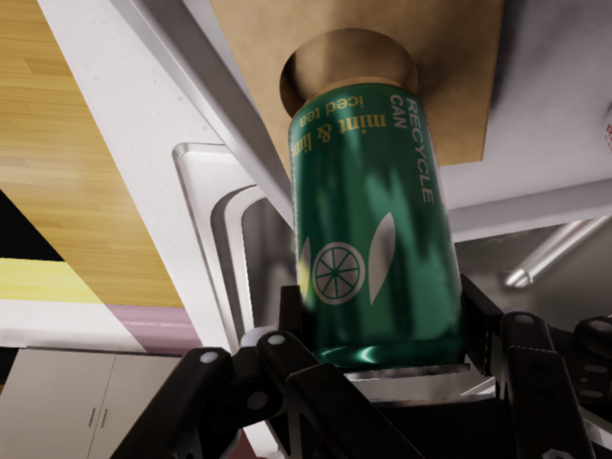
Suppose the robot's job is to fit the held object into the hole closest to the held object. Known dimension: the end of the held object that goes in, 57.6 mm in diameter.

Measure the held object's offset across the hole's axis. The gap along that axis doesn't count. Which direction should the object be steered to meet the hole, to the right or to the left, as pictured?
It should be steered to the left.
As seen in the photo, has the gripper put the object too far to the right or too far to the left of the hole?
It has put it too far to the right.
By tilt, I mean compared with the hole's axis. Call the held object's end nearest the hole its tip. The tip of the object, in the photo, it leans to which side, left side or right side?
left
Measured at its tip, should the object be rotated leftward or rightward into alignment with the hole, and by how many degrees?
Rightward, 5°
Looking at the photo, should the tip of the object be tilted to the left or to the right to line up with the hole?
To the right.
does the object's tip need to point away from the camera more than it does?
yes
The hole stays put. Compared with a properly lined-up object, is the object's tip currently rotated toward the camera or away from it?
The tip is rotated 14° toward the camera.
